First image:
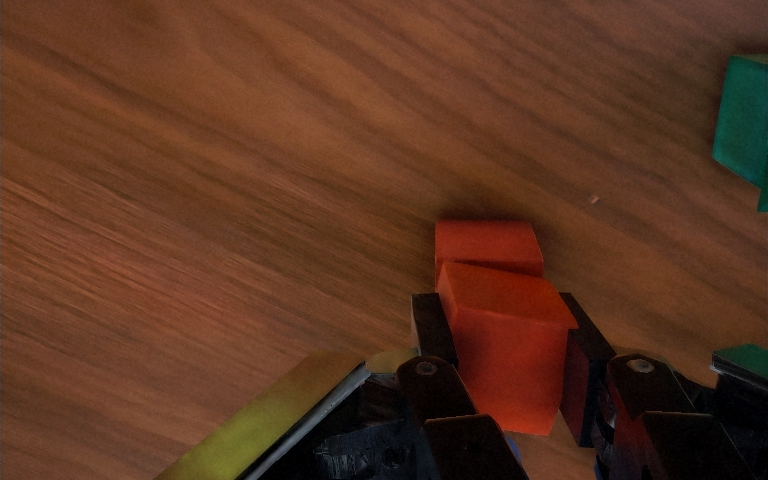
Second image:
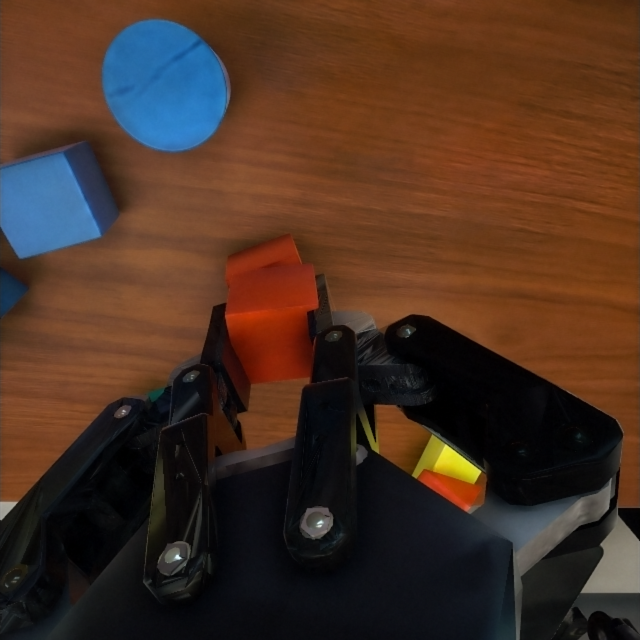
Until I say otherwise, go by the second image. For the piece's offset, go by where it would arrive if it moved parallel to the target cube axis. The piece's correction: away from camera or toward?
Away from the camera.
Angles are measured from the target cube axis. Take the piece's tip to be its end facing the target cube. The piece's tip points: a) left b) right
b
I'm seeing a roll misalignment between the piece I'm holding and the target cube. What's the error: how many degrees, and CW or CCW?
12° CW
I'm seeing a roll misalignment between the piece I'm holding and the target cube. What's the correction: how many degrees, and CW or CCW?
12° CCW
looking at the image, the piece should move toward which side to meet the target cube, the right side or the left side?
the left side
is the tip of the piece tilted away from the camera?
no
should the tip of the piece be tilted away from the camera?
yes
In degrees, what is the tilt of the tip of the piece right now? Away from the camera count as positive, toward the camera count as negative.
-5°
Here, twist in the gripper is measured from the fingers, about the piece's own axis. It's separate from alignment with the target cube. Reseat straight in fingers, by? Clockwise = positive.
-11°
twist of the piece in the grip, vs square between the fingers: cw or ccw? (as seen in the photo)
cw
